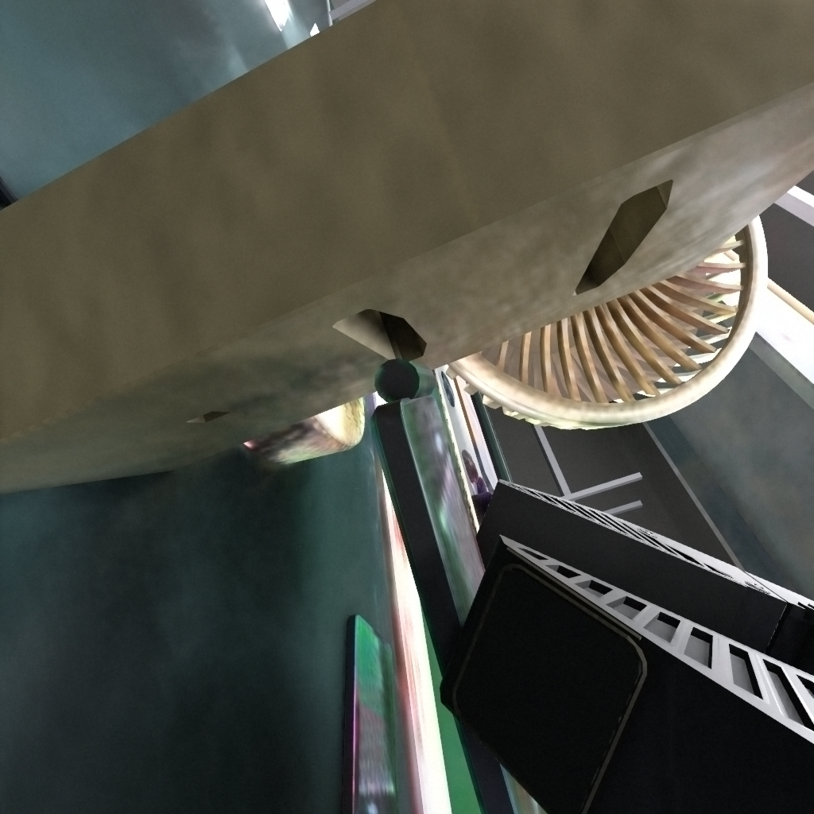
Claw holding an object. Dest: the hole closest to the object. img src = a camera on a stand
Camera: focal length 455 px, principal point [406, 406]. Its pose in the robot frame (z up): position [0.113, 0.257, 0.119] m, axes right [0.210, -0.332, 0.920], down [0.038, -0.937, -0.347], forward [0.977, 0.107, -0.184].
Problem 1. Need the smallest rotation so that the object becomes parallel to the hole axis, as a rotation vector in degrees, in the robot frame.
[-5, 0, -5]
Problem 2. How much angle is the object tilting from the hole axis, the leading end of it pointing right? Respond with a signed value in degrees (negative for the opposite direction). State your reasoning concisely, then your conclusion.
Leading end at [403, 362]
50 mm back along its center line: [466, 583]
If it were straight, that would be at [484, 588]
The difference has a component of 15.0 px left
At about 4.74 px/mm, that's 15.0 / 4.74 = 3.2 mm
Its back end leans asin(3.2 / 50) = 4° that way, so its leading end points right
Final answer: 4
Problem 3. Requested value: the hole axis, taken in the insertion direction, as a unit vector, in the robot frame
[0.00, 1.00, 0.00]
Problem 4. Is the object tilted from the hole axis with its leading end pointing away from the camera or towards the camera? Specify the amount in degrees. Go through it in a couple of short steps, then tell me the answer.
If it were straight, the object would be seen about 78° from end-on
It's seen about 85° from end-on
Its back end leans 85 - 78 = 7° away from the camera, so its leading end points towards the camera
Final answer: 7 degrees towards
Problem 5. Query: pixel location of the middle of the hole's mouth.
[394, 341]
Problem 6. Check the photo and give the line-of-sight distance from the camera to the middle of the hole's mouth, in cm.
10.0 cm
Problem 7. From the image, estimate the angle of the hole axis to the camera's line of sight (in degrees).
76
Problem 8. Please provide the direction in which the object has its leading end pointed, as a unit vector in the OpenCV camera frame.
[-0.28, -0.96, 0.00]
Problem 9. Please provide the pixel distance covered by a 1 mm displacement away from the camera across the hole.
1.2
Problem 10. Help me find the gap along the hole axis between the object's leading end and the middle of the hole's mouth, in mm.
5.0
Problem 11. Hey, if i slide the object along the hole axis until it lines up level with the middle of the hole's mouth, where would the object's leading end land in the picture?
[395, 341]
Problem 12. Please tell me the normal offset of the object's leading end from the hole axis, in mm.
0.2
